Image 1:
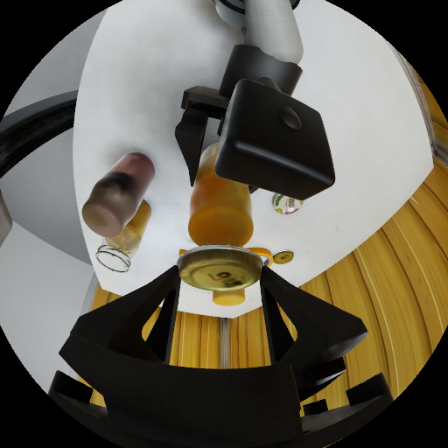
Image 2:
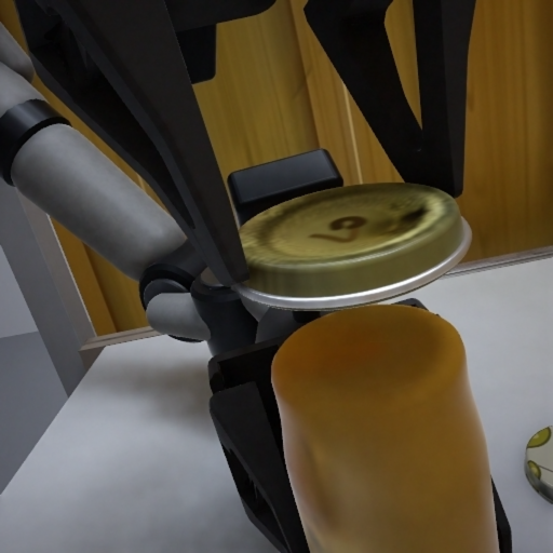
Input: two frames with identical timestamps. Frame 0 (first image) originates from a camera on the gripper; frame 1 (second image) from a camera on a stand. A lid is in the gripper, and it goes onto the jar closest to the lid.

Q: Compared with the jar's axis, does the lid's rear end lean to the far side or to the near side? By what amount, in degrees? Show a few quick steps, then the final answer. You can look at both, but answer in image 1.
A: If it were straight, the lid would be seen about 60° from end-on
It's seen about 64° from end-on
Its rear end leans 64 - 60 = 4° to the far side, so its leading end points to the near side
Answer: 4° to the far side
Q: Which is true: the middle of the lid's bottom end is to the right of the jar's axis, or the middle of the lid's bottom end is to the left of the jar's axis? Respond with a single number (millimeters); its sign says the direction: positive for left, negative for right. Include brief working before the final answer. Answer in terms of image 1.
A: Leading end at [220, 266], jar at [220, 235]
Gap along the axis ≈ 26.3 mm
Pushed straight on, it lands at [220, 237]
Its miss has a component of 0.7 px left
Scale that way ≈ 1.29 px/mm
Offset = 0.7 / 1.29 = 0.5 mm
Answer: 0.5
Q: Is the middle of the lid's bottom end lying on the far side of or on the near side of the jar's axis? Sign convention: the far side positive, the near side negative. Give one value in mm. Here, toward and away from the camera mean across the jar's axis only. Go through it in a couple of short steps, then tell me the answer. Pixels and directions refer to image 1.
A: Image 1: leading end at [220, 266], jar at [220, 235]
Image 2: leading end at [345, 253], jar at [361, 341]
Let g be the gap along the axis, d the offset away from image 1's camera, and s the offset to the right in image 1
s ≈ -0.5 mm
In image 1 it looks 21.4 mm out along the axis: 0.76 g + 0.65 d = 21.4
In image 2 it looks 22.0 mm out along the axis: 0.87 g - 0.43 d + 0.23 s = 22.0
Solving: g = 26.4 mm, d = 2.0 mm
Answer: 2.0
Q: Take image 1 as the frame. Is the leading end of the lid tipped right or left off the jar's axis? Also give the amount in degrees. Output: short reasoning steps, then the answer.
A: Leading end at [220, 266]
10 mm back along its center line: [220, 280]
If it were straight, that would be at [220, 279]
The difference has a component of 0.1 px left
At about 1.53 px/mm, that's 0.1 / 1.53 = 0.1 mm
Its rear end leans asin(0.1 / 10) = 1° that way, so its leading end points right
Answer: 1° right
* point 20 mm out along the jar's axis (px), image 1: [220, 257]
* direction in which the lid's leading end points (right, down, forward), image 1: [0.00, -0.76, 0.65]
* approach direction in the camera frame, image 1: [-0.01, -0.71, 0.70]
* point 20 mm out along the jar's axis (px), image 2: [347, 273]
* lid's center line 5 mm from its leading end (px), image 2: [342, 234]
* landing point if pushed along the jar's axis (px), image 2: [364, 345]
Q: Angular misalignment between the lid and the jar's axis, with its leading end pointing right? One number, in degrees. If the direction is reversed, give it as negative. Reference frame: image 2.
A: -1
